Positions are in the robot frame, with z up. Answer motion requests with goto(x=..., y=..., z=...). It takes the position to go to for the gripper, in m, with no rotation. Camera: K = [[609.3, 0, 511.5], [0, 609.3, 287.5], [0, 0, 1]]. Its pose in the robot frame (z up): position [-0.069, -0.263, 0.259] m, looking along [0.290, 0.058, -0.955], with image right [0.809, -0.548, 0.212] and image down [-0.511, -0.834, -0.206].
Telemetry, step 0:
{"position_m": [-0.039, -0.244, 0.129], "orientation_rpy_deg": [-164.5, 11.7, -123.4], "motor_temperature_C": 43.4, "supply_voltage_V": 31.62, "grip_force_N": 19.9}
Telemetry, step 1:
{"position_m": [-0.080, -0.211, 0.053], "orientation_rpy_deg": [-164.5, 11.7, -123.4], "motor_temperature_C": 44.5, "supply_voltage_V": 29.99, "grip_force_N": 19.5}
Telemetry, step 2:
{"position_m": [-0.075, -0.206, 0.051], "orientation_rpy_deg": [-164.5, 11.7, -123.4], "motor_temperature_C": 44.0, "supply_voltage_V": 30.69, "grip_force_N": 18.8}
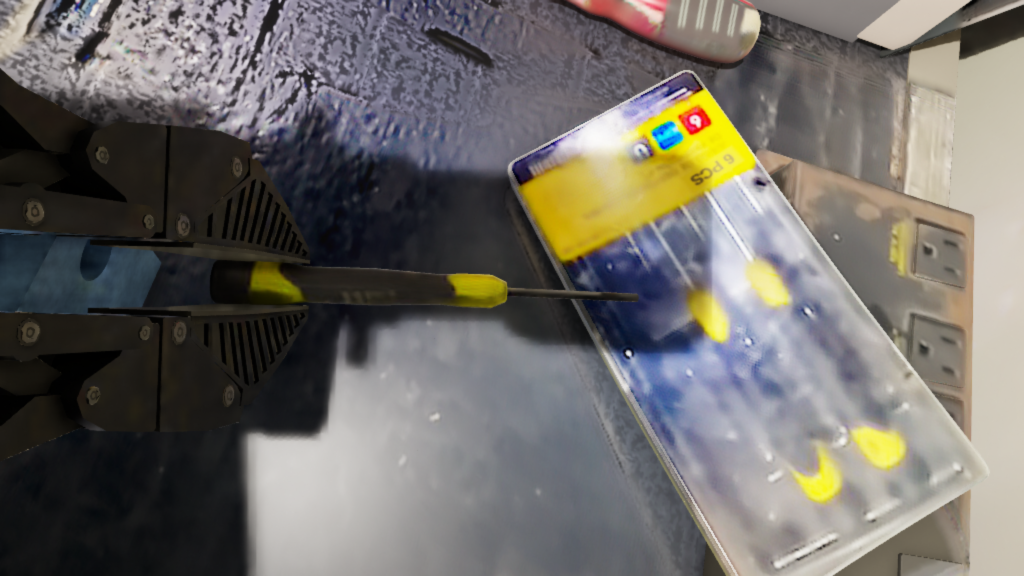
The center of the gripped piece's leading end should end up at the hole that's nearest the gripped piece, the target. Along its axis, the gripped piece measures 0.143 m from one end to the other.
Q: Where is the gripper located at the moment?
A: [-0.075, -0.206, 0.051]
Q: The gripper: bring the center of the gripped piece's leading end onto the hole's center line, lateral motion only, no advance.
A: goto(x=-0.075, y=-0.206, z=0.051)
